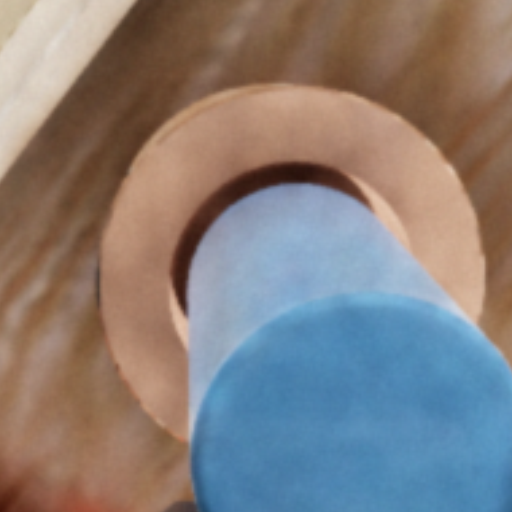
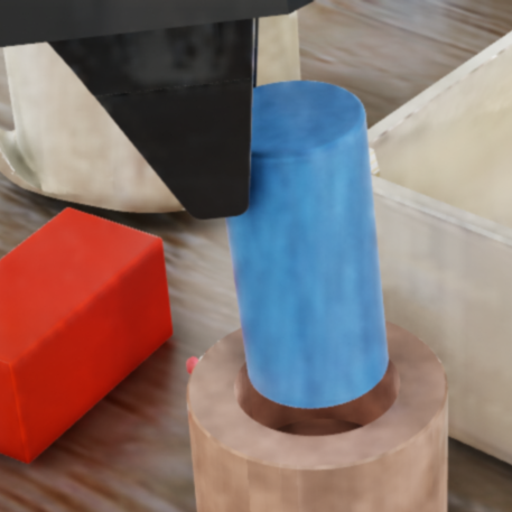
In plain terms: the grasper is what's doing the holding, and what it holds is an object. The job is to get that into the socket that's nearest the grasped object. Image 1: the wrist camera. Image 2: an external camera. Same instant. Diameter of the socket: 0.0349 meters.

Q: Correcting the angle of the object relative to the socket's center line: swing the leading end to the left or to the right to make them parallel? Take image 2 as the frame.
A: Left
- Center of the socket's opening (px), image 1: (293, 288)
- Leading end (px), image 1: (296, 291)
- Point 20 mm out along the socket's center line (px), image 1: (311, 318)
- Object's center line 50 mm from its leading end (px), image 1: (349, 419)
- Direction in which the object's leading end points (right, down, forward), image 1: [-0.08, -0.31, 0.95]
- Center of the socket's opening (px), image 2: (317, 384)
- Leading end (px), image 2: (318, 367)
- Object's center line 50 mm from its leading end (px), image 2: (295, 160)
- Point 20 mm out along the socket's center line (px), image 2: (313, 306)
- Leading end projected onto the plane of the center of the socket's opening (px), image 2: (319, 383)
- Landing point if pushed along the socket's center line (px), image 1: (292, 285)
